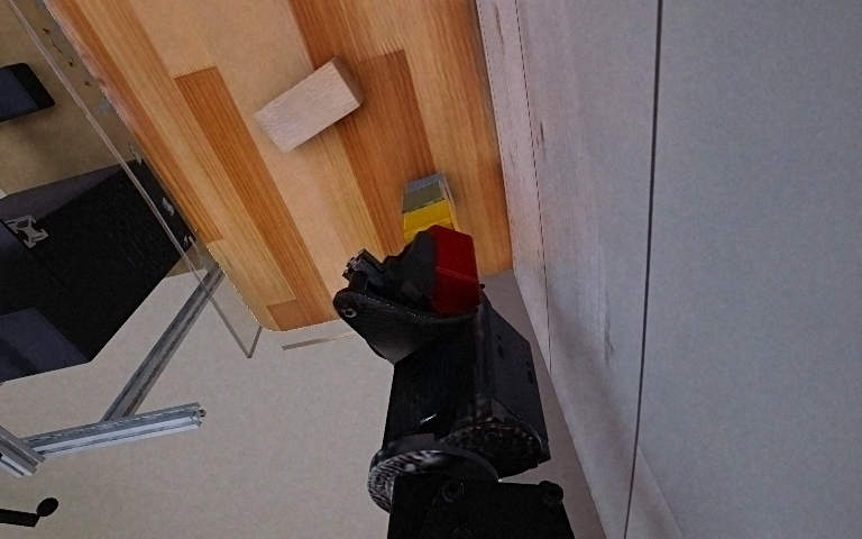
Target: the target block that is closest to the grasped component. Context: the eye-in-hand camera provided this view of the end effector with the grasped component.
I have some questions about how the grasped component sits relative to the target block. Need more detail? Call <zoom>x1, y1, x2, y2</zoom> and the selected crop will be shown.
<zoom>350, 180, 490, 320</zoom>
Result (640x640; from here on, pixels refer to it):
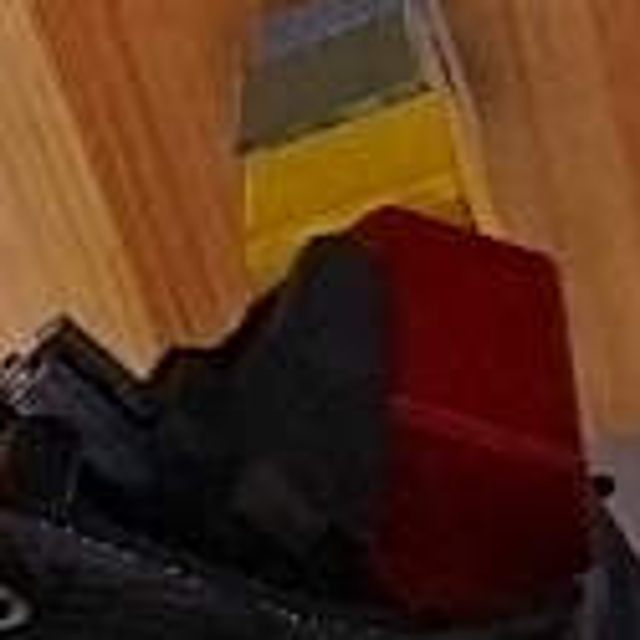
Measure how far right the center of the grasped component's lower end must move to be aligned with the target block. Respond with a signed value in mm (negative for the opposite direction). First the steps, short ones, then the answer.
Leading end at [414, 353], target block at [388, 308]
Gap along the axis ≈ 17.5 mm
Pushed straight on, it lands at [407, 280]
Its miss has a component of 20.9 px right
Scale that way ≈ 7.71 px/mm
Offset = 20.9 / 7.71 = 2.7 mm
Answer: -2.7
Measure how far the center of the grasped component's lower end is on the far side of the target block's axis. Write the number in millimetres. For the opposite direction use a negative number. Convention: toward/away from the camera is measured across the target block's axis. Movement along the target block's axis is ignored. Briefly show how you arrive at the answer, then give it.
Leading end at [414, 353], target block at [388, 308]
Gap along the axis ≈ 17.5 mm
Pushed straight on, it lands at [407, 280]
Its miss has a component of 26.2 px to the near side
Scale that way ≈ 6.63 px/mm
Offset = 26.2 / 6.63 = 4.0 mm
Answer: -4.0
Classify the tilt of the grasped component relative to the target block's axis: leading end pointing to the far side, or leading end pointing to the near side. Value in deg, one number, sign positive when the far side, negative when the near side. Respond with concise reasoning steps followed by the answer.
If it were straight, the grasped component would be seen about 33° from end-on
It's seen about 33° from end-on
Its tail end leans 33 - 33 = 0°
Answer: 0
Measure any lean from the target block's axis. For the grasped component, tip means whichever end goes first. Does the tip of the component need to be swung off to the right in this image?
No.
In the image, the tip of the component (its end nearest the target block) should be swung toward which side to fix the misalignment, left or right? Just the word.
left
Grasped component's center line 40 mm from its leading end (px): [416, 562]
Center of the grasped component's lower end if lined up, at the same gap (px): [394, 382]
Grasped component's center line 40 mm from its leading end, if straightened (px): [435, 559]
